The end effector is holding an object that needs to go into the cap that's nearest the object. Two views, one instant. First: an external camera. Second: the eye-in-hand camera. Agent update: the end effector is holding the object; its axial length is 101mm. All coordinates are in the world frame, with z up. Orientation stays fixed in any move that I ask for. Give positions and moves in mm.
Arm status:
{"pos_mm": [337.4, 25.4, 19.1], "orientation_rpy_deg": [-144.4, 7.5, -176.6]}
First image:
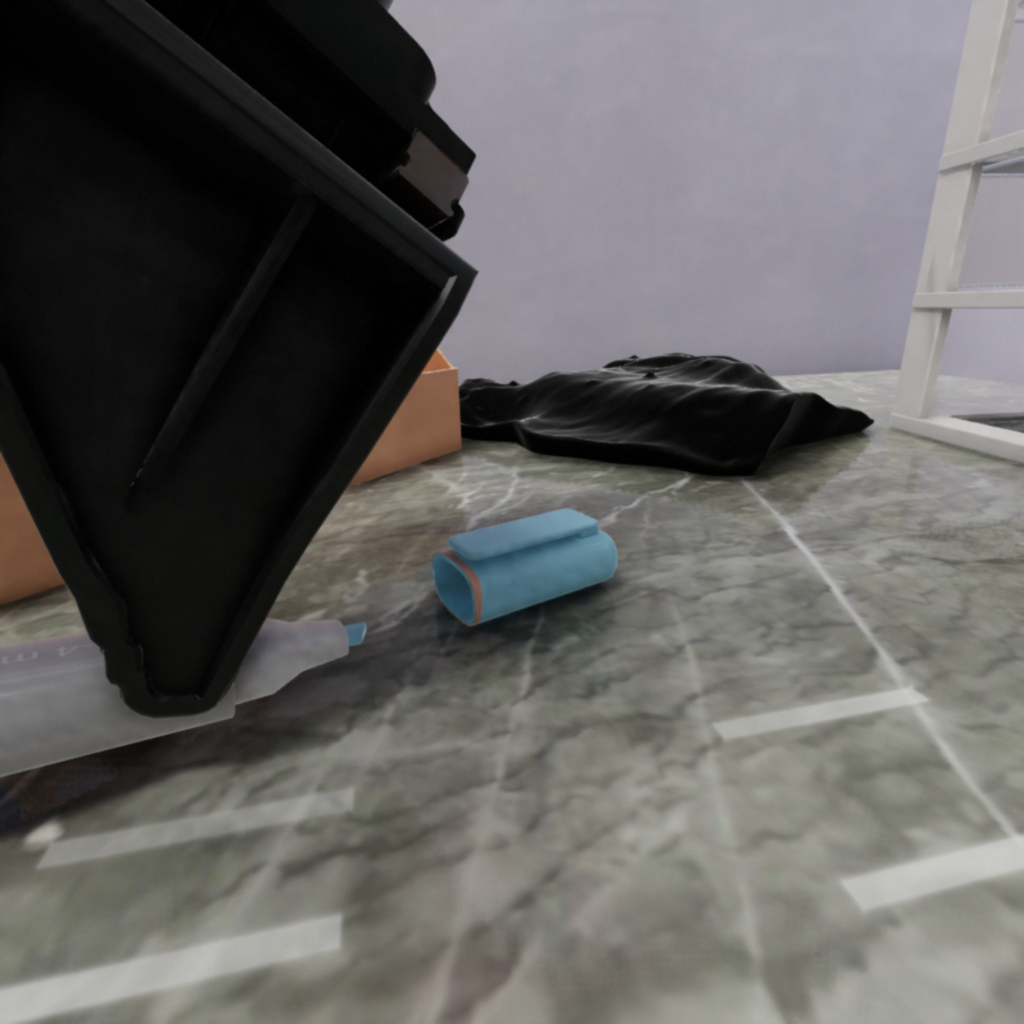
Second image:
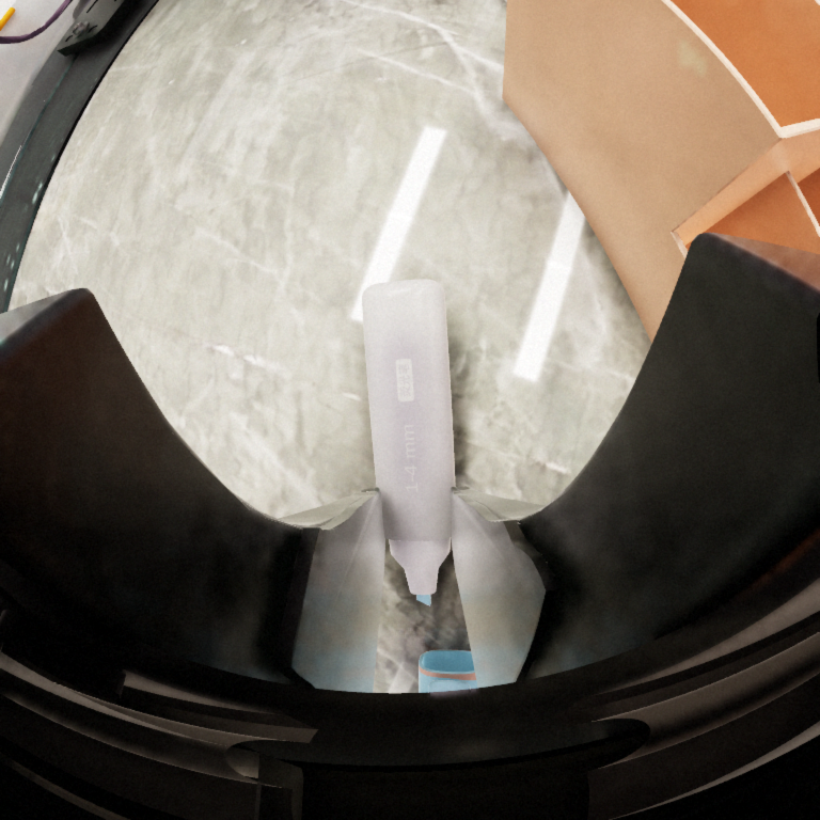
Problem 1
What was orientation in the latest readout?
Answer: [-144.4, 7.5, -176.6]
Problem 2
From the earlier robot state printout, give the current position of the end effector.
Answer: [337.4, 25.4, 19.1]
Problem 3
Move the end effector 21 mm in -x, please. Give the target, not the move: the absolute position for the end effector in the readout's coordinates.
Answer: [316.4, 25.4, 19.1]
